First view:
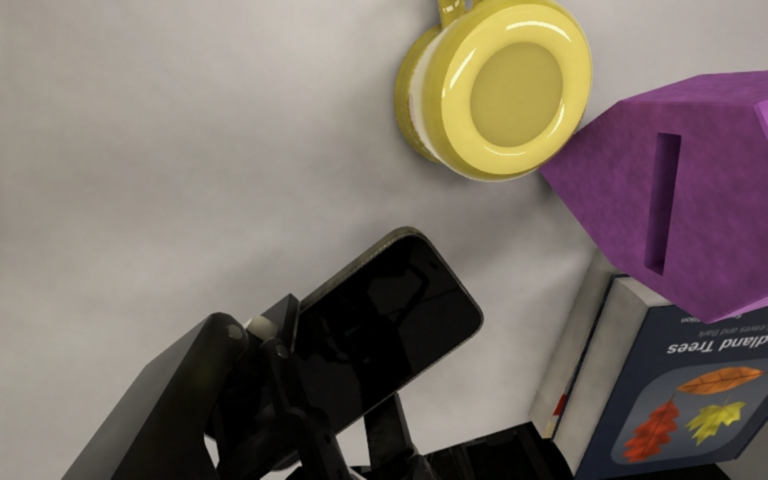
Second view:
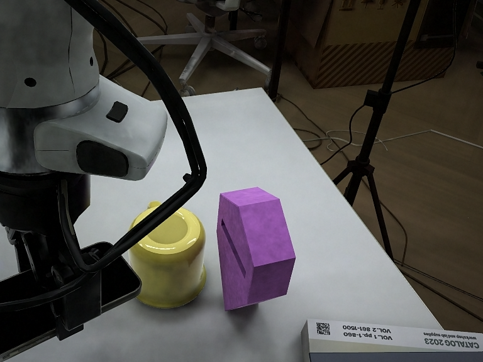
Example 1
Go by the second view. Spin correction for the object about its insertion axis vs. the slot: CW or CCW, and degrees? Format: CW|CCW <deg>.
CW 2
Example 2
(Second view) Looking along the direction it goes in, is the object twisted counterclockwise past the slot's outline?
Yes.
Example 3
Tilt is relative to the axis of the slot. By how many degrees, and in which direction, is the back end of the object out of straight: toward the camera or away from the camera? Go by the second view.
17°, toward the camera
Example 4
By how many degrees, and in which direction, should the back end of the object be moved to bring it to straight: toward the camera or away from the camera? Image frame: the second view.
17°, away from the camera
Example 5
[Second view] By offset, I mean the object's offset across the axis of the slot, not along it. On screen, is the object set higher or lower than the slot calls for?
higher
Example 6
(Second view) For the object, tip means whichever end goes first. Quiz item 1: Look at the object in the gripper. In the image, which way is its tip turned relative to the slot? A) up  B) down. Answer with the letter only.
A
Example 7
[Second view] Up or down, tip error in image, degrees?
Up 12°
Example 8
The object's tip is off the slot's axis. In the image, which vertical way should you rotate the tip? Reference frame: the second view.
Down
